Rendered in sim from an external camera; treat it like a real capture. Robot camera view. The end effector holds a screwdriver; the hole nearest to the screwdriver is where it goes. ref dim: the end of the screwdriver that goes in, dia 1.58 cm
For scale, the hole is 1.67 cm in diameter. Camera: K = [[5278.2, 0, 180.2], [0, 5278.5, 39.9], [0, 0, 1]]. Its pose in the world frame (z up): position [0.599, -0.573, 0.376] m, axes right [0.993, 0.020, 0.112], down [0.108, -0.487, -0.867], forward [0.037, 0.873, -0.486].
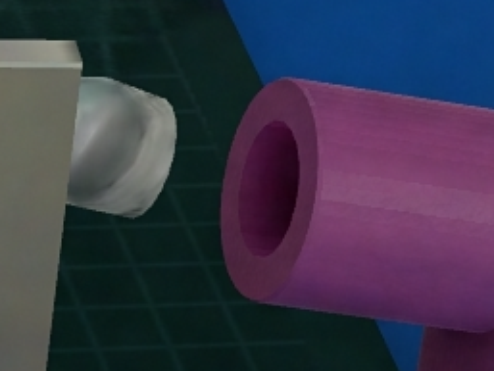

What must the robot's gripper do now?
Tilt the screwdriver's tail end 7° toward the bottom of the picture, pivoting on its leading end. Shift the screwdriver 1.4 mm toward the bottom of the picture and 3.0 mm to the near side. Then guide it straight in.

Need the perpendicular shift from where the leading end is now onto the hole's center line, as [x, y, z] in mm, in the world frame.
[1.0, -3.2, 0.1]

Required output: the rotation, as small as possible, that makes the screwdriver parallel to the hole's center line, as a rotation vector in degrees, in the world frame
[2, -6, 2]
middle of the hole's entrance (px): (268, 189)
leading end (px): (149, 159)
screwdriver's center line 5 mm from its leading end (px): (113, 148)
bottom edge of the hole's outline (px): (258, 258)
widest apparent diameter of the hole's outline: 138 px
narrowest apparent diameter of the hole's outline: 58 px
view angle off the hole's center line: 65°
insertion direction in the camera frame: [0.91, 0.14, 0.40]
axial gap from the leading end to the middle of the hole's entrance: 14.7 mm
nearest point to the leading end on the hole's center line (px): (158, 172)
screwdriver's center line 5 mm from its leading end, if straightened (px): (111, 153)
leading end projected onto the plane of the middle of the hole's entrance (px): (259, 175)
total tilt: 7°
